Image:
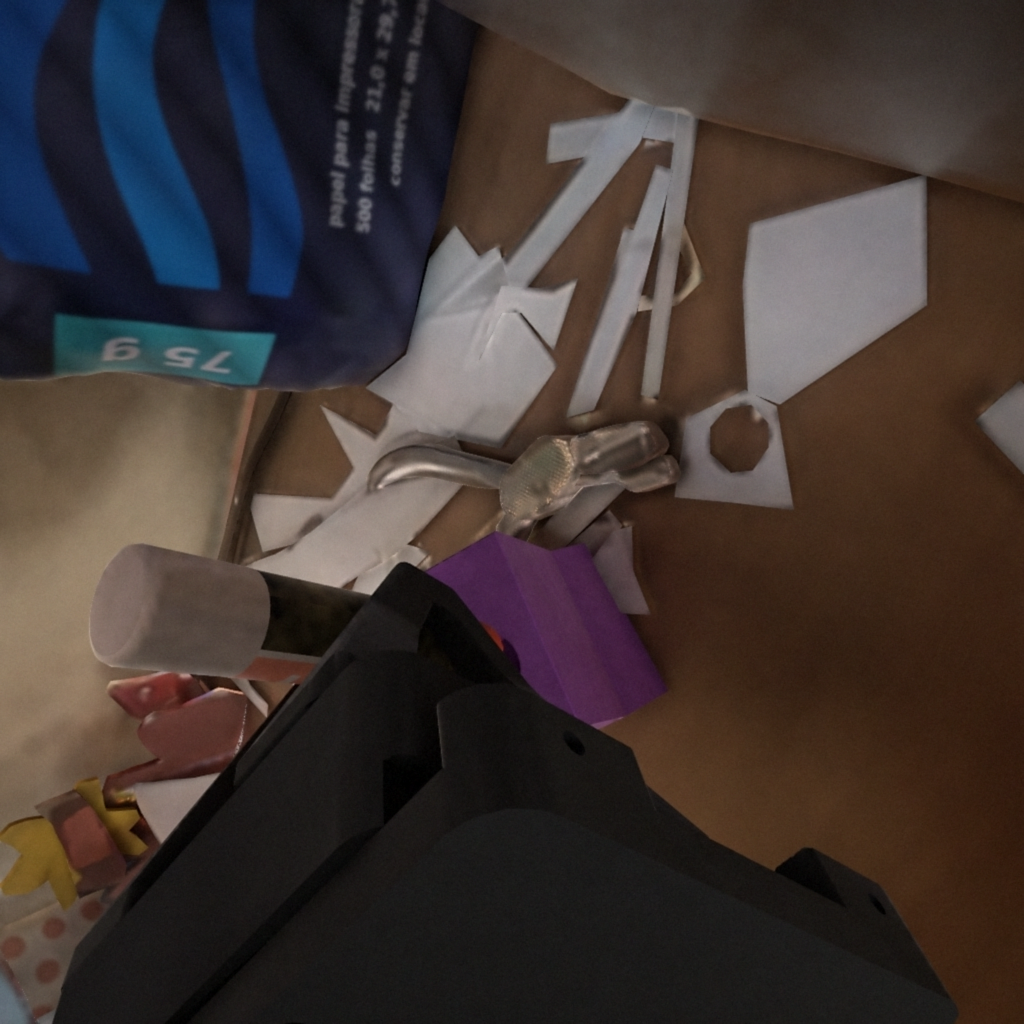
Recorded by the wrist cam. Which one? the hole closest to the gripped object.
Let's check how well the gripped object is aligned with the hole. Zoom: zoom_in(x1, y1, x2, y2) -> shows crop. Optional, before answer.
zoom_in(200, 460, 660, 920)
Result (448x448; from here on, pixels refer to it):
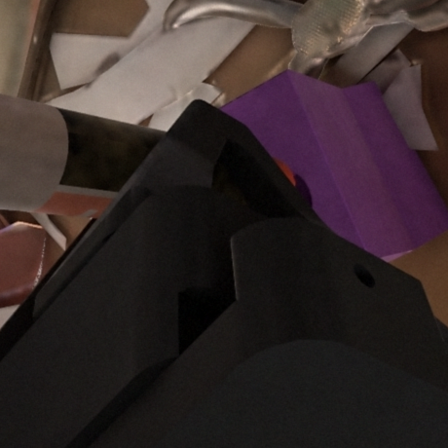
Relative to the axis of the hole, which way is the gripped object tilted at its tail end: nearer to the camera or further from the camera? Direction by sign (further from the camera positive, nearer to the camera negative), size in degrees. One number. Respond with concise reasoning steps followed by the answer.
If it were straight, the gripped object would be seen about 25° from end-on
It's seen about 41° from end-on
Its tail end leans 41 - 25 = 16° further from the camera, so its leading end points nearer to the camera
Answer: 16
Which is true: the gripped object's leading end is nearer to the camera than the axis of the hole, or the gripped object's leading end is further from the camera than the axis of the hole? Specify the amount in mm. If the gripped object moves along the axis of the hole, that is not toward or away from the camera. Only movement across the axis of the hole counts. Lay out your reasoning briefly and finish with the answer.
Leading end at (269, 194), hole at (277, 205)
Gap along the axis ≈ 13.9 mm
Pushed straight in, it lands at (293, 194)
Its miss has a component of 16.2 px nearer to the camera
Scale that way ≈ 3.68 px/mm
Offset = 16.2 / 3.68 = 4.4 mm
Answer: Nearer, 4.4 mm
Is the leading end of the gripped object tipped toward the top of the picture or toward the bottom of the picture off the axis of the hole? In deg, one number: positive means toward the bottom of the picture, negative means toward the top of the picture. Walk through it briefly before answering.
Leading end at (269, 194)
50 mm back along its center line: (92, 166)
If it were straight, that would be at (144, 193)
The difference has a component of 28.4 px toward the top of the picture
At about 5.73 px/mm, that's 28.4 / 5.73 = 5.0 mm
Its tail end leans asin(5.0 / 50) = 6° that way, so its leading end points toward the bottom of the picture
Answer: 6
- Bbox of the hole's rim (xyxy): [243, 167, 312, 243]
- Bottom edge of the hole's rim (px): (277, 244)
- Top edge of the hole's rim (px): (277, 167)
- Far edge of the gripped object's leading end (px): (242, 195)
